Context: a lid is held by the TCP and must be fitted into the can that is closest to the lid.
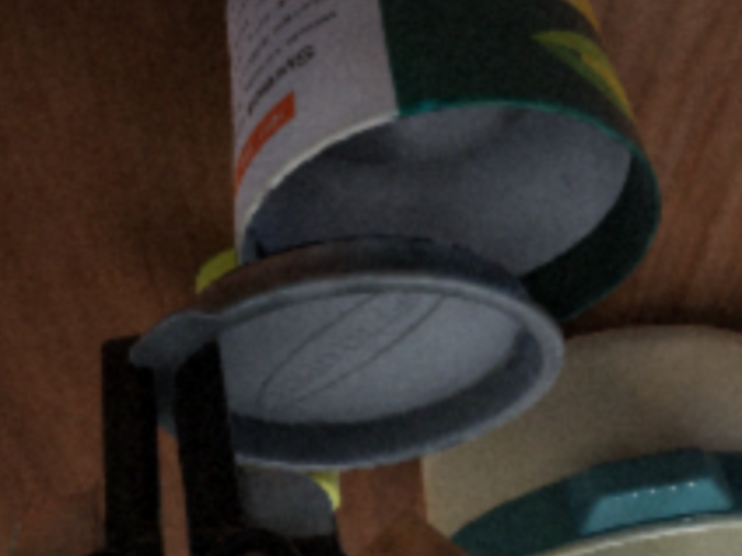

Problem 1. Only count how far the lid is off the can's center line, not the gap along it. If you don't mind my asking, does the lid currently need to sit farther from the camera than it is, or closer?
closer
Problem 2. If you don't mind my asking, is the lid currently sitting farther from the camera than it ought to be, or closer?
farther
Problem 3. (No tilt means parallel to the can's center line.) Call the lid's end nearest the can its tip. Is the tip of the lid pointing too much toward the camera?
Yes
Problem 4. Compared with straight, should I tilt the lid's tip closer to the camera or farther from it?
Farther from the camera.
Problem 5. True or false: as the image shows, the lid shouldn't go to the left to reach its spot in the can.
True
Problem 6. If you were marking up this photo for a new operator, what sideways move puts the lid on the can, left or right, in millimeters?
Right, 18 mm
